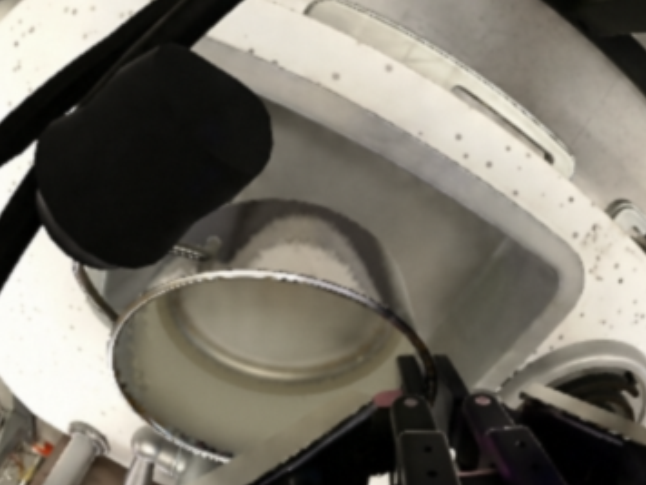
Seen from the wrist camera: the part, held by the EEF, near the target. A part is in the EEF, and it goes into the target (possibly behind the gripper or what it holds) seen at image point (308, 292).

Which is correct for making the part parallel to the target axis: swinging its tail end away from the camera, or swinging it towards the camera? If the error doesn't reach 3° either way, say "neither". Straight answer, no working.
Towards
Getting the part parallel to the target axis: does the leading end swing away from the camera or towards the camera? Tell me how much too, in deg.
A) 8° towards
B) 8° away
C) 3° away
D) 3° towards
B
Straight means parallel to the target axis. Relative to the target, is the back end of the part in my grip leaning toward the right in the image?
Yes
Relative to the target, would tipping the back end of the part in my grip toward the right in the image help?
No
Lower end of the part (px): x=282, y=298
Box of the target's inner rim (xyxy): [99, 56, 569, 451]
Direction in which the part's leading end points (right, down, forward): [0.03, -0.69, 0.72]
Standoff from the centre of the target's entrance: 12.4 mm
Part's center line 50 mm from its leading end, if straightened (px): x=255, y=363
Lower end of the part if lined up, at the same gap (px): x=304, y=305
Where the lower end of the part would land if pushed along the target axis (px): x=287, y=286
